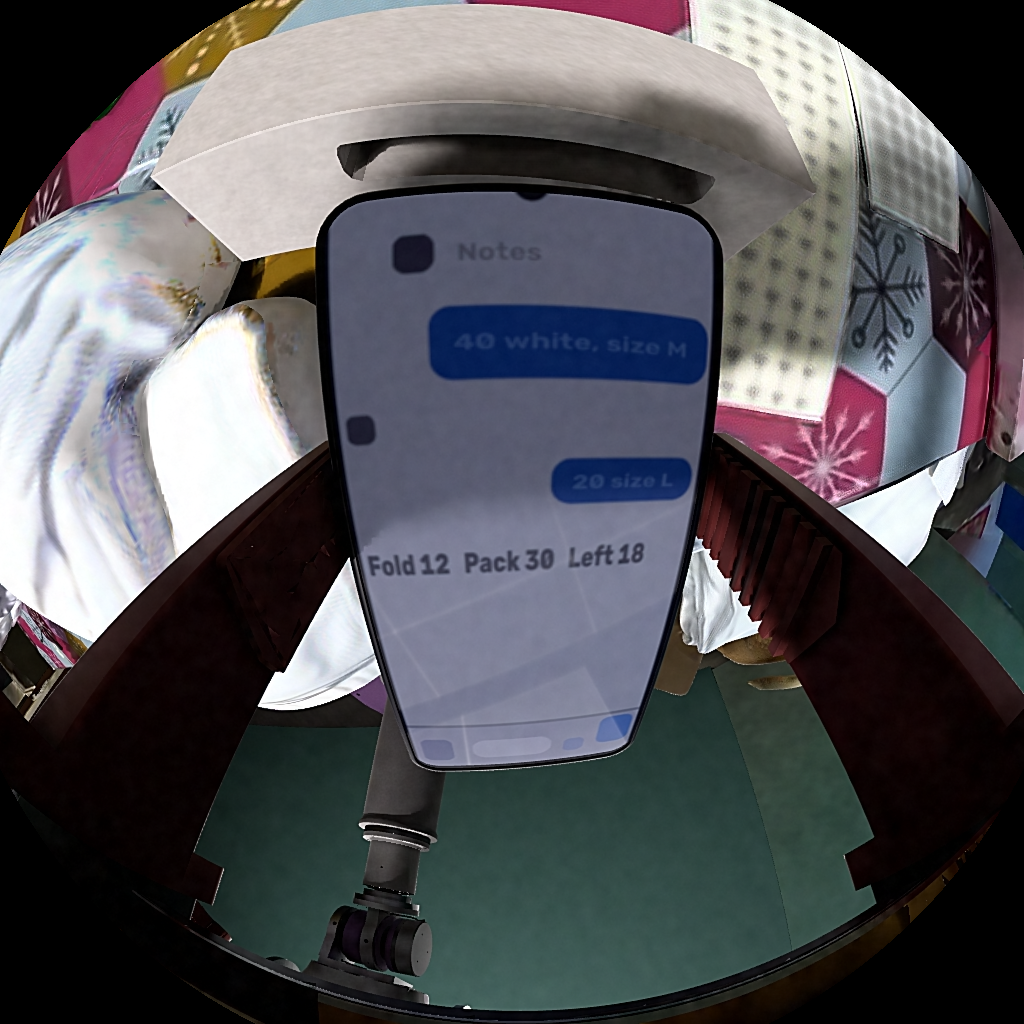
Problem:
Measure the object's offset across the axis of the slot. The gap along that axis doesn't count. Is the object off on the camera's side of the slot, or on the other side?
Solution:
the camera's side
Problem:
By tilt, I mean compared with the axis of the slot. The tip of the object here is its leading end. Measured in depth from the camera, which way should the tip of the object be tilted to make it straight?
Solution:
Away from the camera
